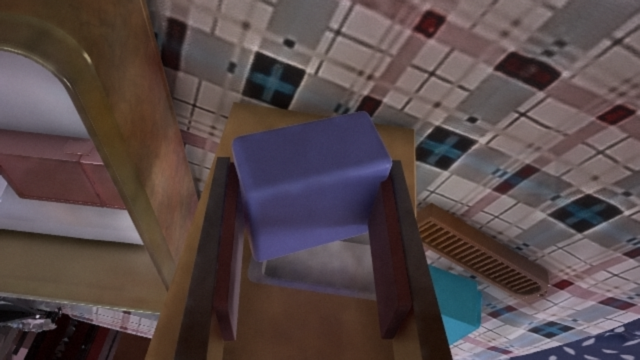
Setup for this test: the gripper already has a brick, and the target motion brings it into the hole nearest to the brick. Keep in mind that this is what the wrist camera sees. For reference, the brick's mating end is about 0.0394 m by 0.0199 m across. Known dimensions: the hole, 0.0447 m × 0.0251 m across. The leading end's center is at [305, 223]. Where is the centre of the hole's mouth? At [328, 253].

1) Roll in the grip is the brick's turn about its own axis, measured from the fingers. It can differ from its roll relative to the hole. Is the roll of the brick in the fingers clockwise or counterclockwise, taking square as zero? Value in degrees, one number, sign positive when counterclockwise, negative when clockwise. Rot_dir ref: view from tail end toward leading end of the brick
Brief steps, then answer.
Across its leading end, its midline runs from [248, 238] to [360, 209]
Square in the fingers, that would run from [246, 222] to [363, 223]
So it's rolled about 17° counterclockwise
Final answer: 17
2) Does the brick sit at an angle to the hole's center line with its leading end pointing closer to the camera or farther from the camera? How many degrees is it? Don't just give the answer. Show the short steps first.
If it were straight, the brick would be seen about 32° from end-on
It's seen about 29° from end-on
Its tail end leans 32 - 29 = 3° closer to the camera, so its leading end points farther from the camera
Final answer: 3 degrees farther
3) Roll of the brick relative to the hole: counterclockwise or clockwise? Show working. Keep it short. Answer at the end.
Across its leading end, its midline runs from [248, 238] to [360, 209]
Matched to the hole, that would run from [247, 214] to [363, 231]
So it's rolled about 26° counterclockwise
Final answer: counterclockwise
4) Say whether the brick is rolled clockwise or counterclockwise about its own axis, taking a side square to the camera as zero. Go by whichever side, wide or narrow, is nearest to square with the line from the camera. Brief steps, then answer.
Across its leading end, its midline runs from [248, 238] to [360, 209]
Square to the camera, that would run from [247, 217] to [364, 228]
So it's rolled about 23° counterclockwise
Final answer: counterclockwise
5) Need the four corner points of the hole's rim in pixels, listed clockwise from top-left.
[273, 215], [389, 233], [388, 295], [260, 276]
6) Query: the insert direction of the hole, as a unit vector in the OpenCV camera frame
[-0.09, 0.61, 0.79]
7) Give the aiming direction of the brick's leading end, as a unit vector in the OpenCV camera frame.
[-0.07, 0.56, 0.82]
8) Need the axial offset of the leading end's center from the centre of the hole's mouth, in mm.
18.1
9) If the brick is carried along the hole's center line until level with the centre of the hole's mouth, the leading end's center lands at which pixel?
[302, 249]
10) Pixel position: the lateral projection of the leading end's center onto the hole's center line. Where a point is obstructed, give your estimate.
[333, 227]
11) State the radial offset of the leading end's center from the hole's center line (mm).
9.4
